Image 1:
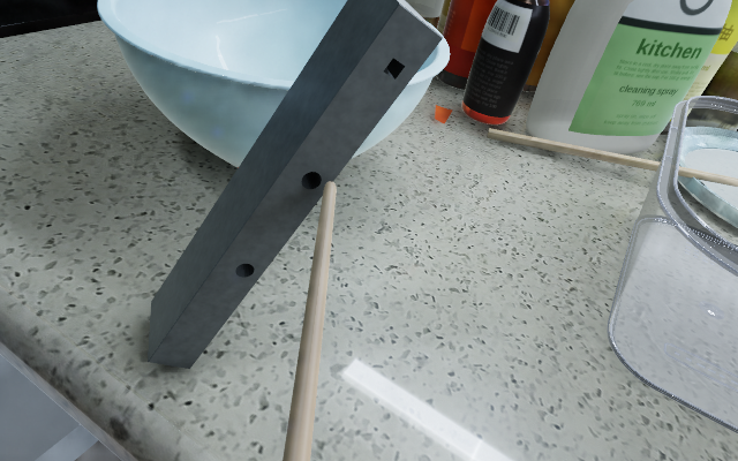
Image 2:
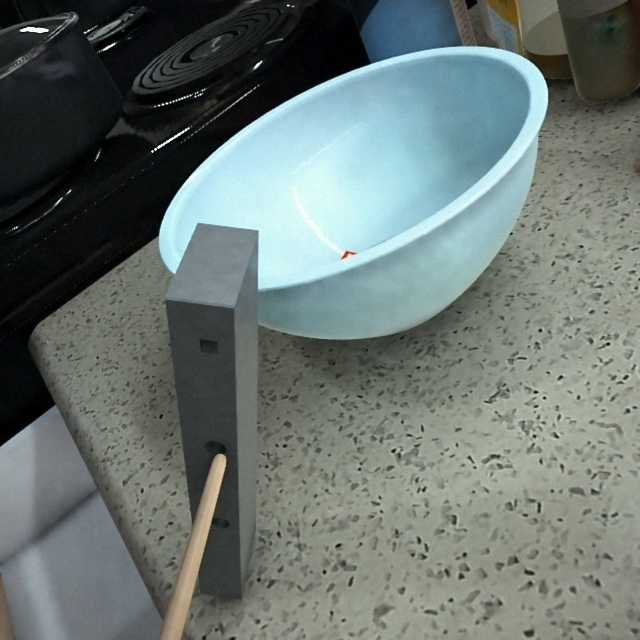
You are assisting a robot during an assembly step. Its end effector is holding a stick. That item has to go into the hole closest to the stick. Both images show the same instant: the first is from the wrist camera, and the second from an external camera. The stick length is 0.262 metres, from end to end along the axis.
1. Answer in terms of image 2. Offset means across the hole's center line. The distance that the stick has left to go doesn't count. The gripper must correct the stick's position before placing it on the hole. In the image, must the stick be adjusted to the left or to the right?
To the left
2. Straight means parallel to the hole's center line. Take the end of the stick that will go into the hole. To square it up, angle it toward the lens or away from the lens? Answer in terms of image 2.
Away from the lens
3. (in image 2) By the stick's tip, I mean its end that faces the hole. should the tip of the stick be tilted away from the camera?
yes
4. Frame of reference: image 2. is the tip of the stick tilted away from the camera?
no
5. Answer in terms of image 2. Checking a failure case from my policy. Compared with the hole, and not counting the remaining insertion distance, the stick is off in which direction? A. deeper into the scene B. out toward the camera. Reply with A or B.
B
